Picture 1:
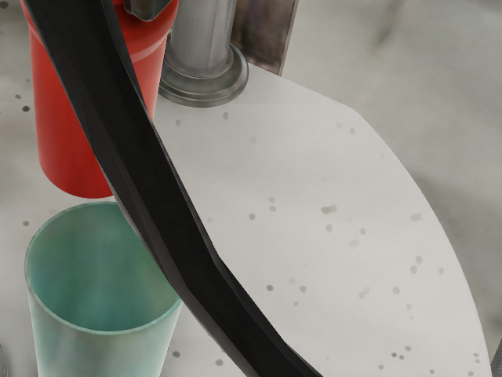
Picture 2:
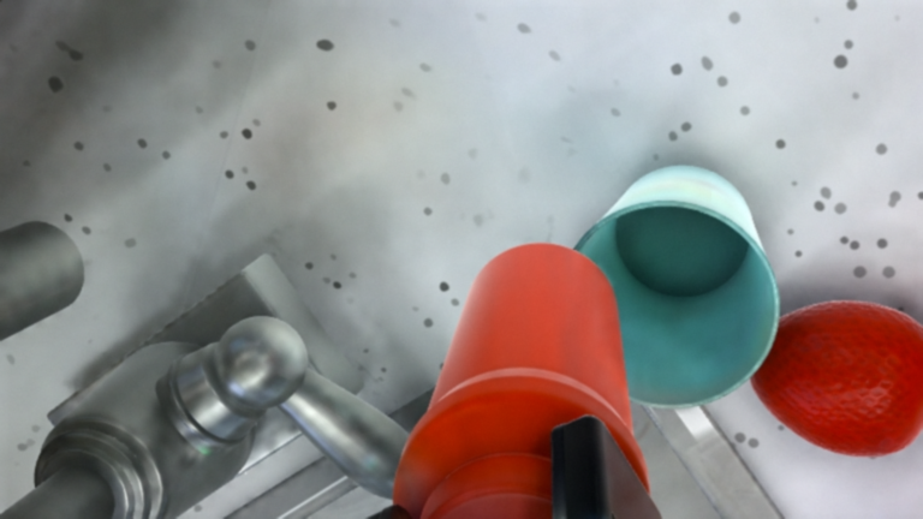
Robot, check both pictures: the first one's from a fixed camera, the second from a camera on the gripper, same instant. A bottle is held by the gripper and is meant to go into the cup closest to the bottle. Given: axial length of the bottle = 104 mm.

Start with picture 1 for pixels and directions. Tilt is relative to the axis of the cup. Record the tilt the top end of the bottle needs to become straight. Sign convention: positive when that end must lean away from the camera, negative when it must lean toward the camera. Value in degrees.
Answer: 9°

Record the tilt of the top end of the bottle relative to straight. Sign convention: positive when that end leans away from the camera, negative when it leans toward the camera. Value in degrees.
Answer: -9°

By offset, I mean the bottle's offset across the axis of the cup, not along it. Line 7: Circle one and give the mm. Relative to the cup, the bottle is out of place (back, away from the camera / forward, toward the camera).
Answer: Back, away from the camera, 23 mm

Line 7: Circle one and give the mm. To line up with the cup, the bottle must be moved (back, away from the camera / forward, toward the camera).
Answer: Forward, toward the camera, 23 mm

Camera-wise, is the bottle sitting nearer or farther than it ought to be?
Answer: farther

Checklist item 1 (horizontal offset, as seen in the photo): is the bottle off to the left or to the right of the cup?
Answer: Left

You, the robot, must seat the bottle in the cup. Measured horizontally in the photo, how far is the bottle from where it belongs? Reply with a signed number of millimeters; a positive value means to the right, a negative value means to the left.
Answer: -7 mm
